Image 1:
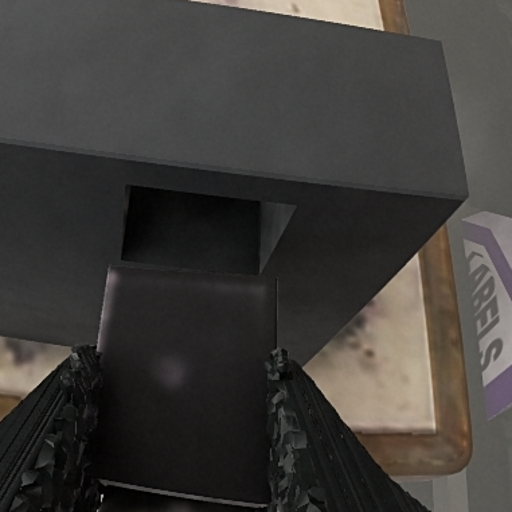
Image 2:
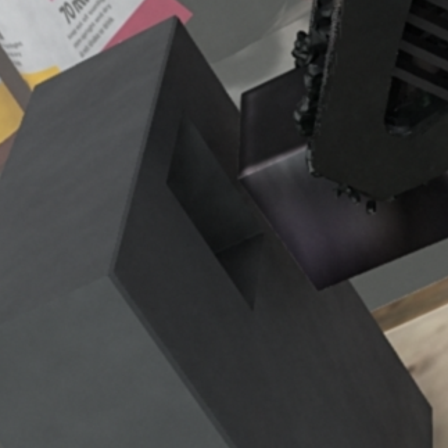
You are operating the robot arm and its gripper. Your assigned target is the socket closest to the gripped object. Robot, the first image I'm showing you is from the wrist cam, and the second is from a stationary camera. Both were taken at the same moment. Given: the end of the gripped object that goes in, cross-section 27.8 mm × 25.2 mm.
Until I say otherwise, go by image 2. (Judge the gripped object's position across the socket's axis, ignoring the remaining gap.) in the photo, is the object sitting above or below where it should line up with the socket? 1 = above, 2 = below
2
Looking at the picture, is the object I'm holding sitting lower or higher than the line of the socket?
lower
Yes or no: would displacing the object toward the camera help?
Yes
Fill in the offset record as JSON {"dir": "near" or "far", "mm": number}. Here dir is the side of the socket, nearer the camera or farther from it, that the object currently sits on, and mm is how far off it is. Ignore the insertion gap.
{"dir": "far", "mm": 1}
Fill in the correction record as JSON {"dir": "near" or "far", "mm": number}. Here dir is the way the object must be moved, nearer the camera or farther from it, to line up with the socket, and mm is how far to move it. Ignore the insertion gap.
{"dir": "near", "mm": 1}
